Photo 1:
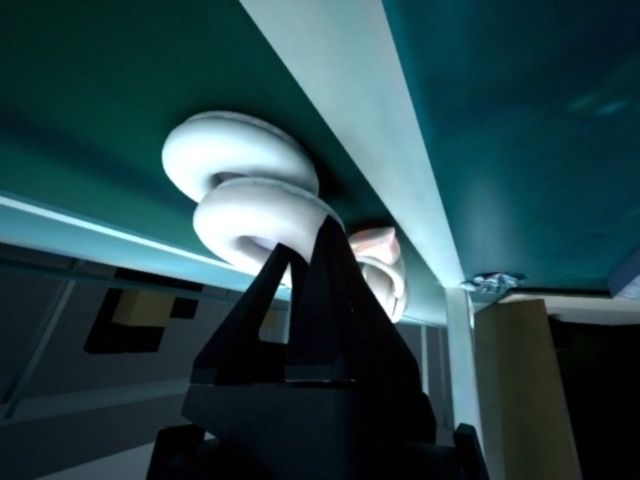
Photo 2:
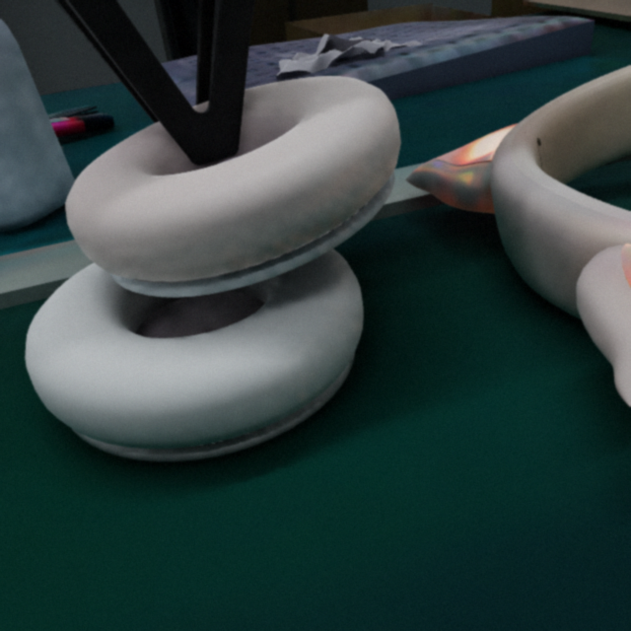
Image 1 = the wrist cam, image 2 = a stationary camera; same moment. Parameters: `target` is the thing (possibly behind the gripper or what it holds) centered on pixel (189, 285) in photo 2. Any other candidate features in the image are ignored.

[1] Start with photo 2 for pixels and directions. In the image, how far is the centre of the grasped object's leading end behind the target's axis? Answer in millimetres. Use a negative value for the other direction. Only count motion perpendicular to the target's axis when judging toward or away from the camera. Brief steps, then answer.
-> Photo 2: leading end at (250, 212), target at (189, 285)
Photo 1: leading end at (279, 224), target at (241, 197)
Let g be the gap along the axis, d the offset away from photo 2's camera, and s the offset to the right in photo 2
s ≈ 21.2 mm
In photo 2 it looks 17.3 mm out along the axis: 0.89 g + 0.46 d - 0.03 s = 17.3
In photo 1 it looks 9.7 mm out along the axis: 0.9 g - 0.34 d + 0.27 s = 9.7
Solving: g = 11.1 mm, d = 17.6 mm
Answer: 17.6
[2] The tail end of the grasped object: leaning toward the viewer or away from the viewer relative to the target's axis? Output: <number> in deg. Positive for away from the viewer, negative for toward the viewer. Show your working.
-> If it were straight, the grasped object would be seen about 68° from end-on
It's seen about 68° from end-on
Its tail end leans 68 - 68 = 0°
Answer: 0
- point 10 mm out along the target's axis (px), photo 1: (237, 211)
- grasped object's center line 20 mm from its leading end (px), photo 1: (271, 250)
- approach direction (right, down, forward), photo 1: [0.11, -0.94, 0.33]
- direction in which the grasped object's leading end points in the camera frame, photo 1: [0.20, -0.86, 0.47]
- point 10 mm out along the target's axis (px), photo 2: (182, 253)
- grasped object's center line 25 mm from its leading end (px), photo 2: (220, 132)
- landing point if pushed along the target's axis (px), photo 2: (255, 245)
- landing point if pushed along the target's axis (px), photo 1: (282, 209)
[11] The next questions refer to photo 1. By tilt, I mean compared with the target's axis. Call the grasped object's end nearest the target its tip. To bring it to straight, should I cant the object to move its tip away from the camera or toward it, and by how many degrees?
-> Tip toward the camera, 7°
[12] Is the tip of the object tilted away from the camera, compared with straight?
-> Yes
